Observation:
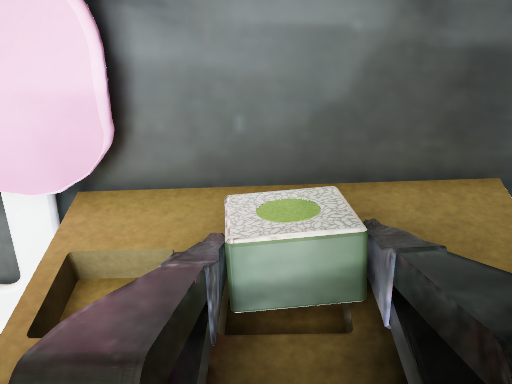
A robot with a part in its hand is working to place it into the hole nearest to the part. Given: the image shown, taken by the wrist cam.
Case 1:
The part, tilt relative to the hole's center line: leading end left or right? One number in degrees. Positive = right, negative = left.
0
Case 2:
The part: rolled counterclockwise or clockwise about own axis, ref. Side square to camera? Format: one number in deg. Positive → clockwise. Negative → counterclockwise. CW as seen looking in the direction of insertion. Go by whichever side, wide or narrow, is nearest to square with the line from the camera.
-7
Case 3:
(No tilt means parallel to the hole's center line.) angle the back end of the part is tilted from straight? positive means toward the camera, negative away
-12°
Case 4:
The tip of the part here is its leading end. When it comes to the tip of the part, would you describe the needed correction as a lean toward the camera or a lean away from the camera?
Away
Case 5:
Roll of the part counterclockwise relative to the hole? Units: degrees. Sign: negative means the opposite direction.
+7
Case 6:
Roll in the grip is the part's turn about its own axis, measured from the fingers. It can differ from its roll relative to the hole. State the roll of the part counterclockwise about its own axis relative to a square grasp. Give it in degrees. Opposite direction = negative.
+5
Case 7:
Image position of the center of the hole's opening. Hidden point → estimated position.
x=283, y=285
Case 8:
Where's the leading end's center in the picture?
x=290, y=272
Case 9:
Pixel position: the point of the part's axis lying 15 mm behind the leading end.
x=289, y=229
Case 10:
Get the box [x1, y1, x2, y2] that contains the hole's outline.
[216, 244, 353, 335]
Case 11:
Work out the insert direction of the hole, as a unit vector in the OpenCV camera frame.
[0.06, 0.82, 0.57]
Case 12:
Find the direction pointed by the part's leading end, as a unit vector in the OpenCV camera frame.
[0.05, 0.92, 0.39]
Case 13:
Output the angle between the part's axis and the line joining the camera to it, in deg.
58
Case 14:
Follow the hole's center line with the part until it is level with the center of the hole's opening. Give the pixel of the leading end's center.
x=291, y=285
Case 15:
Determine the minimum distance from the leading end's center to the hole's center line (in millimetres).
2
